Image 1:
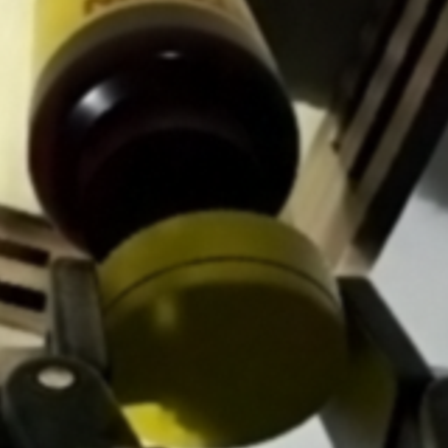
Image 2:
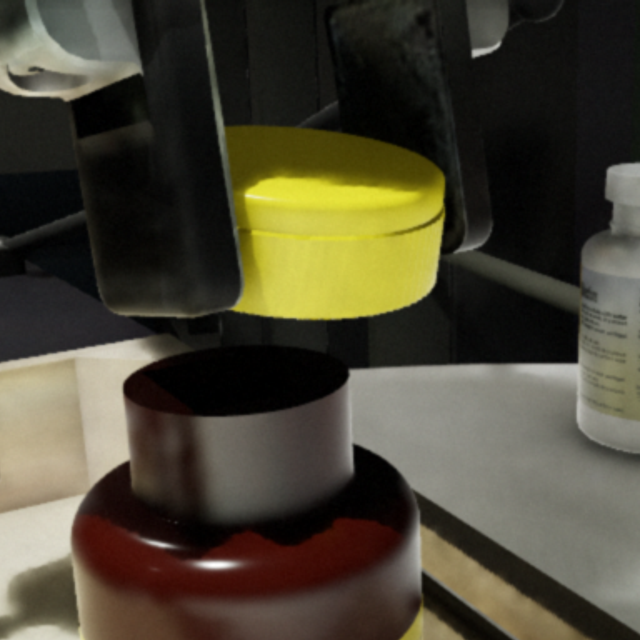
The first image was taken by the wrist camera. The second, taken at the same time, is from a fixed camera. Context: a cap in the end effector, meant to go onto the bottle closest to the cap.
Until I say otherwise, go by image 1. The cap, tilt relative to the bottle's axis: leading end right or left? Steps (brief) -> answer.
Leading end at (211, 306)
10 mm back along its center line: (217, 353)
If it were straight, that would be at (219, 344)
The difference has a component of 2.9 px left
At about 6.6 px/mm, that's 2.9 / 6.6 = 0.4 mm
Its back end leans asin(0.4 / 10) = 2° that way, so its leading end points right
So: right
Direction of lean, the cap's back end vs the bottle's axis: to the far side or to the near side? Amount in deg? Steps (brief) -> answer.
If it were straight, the cap would be seen about 35° from end-on
It's seen about 46° from end-on
Its back end leans 46 - 35 = 11° to the far side, so its leading end points to the near side
So: 11° to the far side
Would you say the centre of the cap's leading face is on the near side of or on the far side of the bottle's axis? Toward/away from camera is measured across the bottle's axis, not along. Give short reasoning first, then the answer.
Image 1: leading end at (211, 306), bottle at (175, 215)
Image 2: leading end at (288, 262), bottle at (236, 377)
Let g be the gap along the axis, d the offset away from image 1's camera, and s the offset to the right in image 1
s ≈ 2.9 mm
In image 1 it looks 15.1 mm out along the axis: 0.51 g + 0.86 d - 0.01 s = 15.1
In image 2 it looks 15.0 mm out along the axis: 0.95 g - 0.18 d + 0.25 s = 15.0
Solving: g = 16.5 mm, d = 7.8 mm
So: far side
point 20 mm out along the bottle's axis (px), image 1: (187, 281)
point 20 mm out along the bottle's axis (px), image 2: (227, 237)
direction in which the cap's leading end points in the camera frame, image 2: [-0.08, 0.92, 0.39]
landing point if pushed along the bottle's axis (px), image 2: (294, 378)
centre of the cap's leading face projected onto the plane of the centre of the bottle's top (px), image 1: (200, 250)
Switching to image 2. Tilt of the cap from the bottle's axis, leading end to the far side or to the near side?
far side
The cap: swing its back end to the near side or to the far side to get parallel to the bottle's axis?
far side
